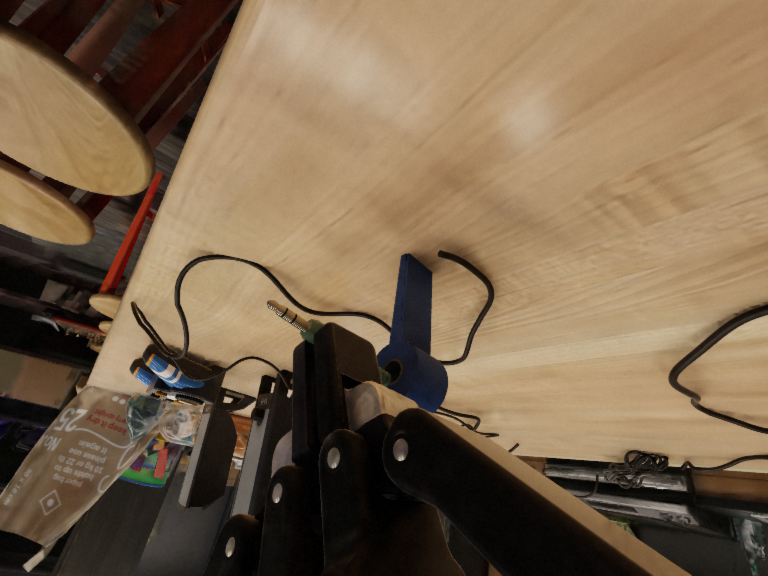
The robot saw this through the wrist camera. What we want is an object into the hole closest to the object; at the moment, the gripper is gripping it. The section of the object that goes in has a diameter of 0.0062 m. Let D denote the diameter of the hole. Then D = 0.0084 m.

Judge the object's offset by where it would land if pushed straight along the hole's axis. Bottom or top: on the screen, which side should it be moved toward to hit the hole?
top

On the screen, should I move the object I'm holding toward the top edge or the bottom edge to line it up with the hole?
top

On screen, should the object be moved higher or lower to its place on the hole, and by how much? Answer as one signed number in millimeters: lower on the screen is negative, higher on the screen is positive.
+3.9 mm

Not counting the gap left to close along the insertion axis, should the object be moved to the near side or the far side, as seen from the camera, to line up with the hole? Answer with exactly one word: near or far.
far

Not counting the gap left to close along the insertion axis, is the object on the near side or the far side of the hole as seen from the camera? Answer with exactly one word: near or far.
near

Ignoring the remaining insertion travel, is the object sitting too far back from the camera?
No.

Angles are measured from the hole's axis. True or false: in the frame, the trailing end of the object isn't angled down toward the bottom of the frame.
True

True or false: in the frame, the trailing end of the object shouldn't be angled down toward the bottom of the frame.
False

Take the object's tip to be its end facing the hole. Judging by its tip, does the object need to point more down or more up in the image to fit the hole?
up

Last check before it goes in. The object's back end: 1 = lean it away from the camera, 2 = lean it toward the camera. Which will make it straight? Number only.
2
